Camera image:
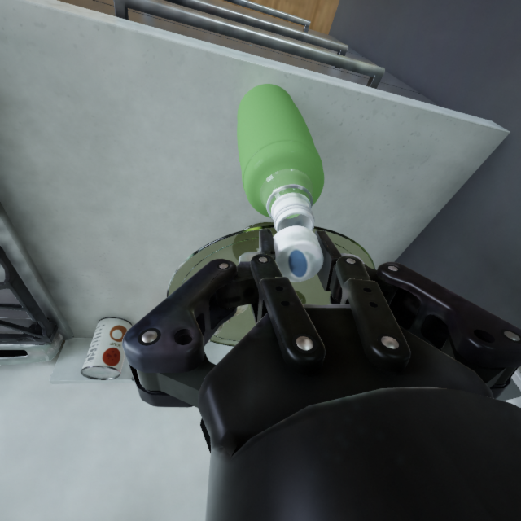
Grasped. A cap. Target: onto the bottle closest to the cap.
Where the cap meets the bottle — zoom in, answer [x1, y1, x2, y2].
[220, 220, 330, 330]
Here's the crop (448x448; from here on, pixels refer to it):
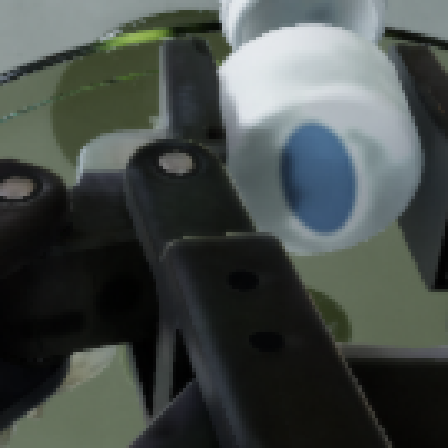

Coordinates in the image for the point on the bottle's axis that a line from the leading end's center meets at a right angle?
(332, 115)

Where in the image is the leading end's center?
(301, 109)

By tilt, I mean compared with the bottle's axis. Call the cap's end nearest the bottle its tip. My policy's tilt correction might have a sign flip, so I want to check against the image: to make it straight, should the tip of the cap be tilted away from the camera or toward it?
The tip should be tilted toward the camera.

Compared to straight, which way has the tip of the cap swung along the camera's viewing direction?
Away from the camera

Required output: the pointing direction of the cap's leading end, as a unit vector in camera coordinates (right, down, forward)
[-0.04, -0.62, 0.78]

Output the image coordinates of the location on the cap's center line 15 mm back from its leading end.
(316, 171)

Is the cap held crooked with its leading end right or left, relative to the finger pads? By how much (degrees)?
0 degrees

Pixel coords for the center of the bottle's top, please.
(308, 31)

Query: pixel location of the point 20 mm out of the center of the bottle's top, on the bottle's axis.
(332, 118)

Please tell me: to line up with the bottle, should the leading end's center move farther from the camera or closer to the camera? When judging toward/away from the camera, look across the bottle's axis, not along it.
Farther

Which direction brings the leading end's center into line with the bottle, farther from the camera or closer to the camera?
Farther

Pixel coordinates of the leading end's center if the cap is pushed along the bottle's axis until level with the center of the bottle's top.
(280, 25)

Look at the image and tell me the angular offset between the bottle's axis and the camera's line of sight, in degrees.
43 degrees

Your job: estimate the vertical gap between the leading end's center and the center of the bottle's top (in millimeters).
19 mm

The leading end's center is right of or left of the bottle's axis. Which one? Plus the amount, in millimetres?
Left, 4 mm

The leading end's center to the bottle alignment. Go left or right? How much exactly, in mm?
Right, 4 mm

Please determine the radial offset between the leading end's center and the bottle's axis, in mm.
5 mm
